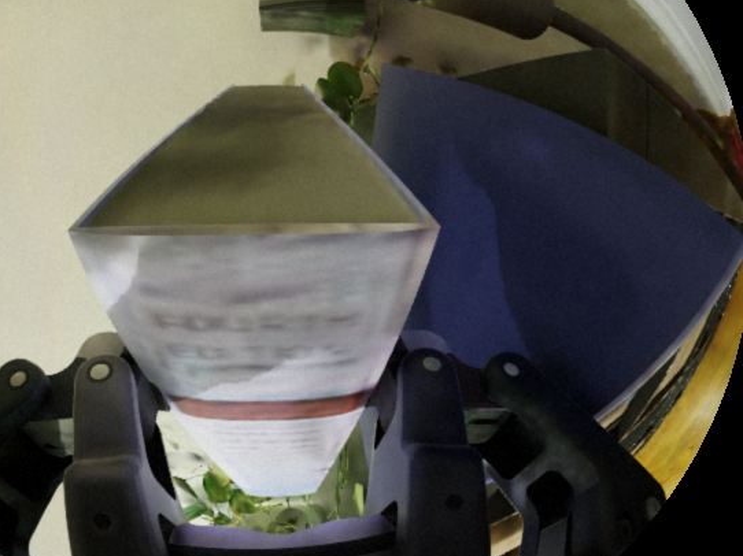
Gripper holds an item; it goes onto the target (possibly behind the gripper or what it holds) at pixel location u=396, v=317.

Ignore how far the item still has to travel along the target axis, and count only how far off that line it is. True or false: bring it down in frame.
True
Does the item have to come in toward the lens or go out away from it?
in
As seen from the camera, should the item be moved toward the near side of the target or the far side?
near
